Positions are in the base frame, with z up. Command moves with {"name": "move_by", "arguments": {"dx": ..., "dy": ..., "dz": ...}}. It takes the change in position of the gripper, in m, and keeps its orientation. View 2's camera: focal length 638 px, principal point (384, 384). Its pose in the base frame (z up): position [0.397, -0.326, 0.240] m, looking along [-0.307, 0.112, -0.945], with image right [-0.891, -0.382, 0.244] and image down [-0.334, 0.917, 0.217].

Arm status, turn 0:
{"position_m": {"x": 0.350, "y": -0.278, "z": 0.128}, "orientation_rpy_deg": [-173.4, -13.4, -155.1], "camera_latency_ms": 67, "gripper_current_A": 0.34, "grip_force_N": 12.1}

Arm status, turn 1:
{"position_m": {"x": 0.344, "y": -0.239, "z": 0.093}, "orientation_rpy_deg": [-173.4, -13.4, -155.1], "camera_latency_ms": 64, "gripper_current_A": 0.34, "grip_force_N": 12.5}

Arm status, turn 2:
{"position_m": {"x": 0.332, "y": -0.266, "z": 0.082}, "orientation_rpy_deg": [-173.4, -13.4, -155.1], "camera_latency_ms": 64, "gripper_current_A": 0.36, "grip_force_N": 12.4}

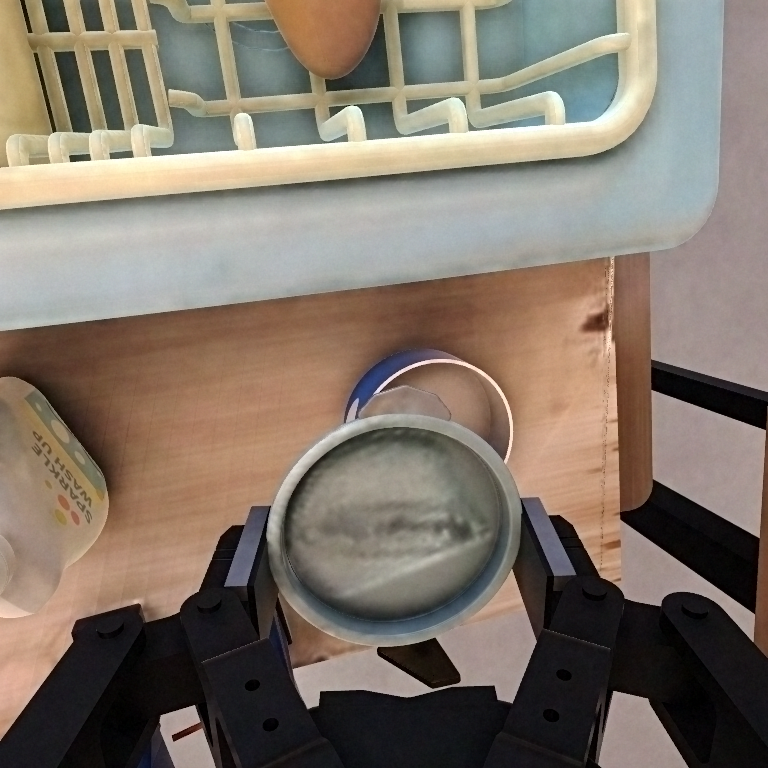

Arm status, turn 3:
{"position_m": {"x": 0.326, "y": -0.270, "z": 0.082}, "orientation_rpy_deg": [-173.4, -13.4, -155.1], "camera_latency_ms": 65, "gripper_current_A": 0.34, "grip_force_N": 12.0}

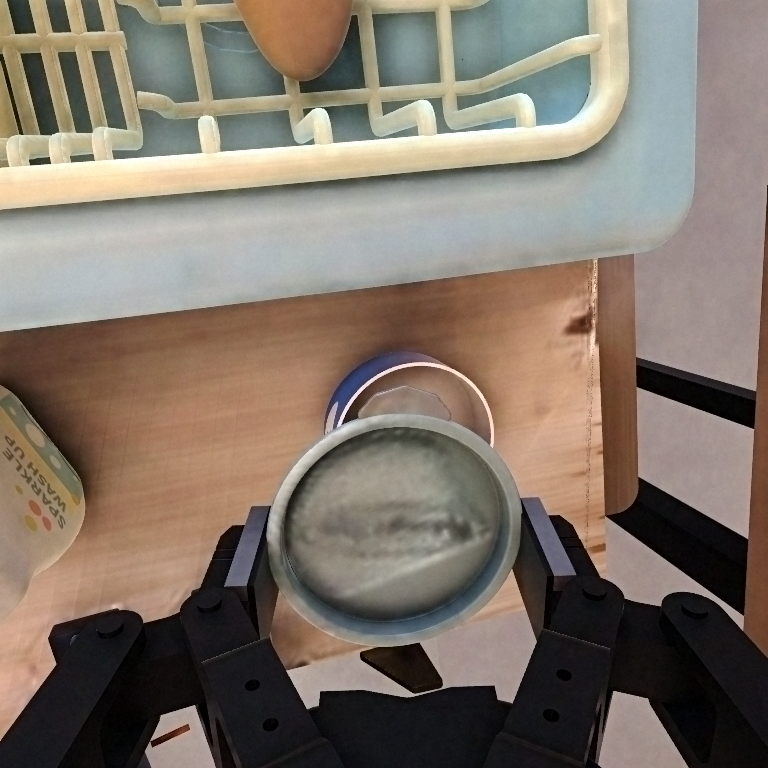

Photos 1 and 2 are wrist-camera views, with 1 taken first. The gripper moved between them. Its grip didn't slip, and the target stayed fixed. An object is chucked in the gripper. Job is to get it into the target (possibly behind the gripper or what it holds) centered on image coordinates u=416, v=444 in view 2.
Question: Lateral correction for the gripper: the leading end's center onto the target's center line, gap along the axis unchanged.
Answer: {"name": "move_by", "arguments": {"dx": -0.024, "dy": -0.009, "dz": 0.000}}

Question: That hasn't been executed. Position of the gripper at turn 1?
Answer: {"x": 0.344, "y": -0.239, "z": 0.093}

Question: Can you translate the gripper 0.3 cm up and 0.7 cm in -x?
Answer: {"name": "move_by", "arguments": {"dx": -0.007, "dy": 0.000, "dz": 0.003}}
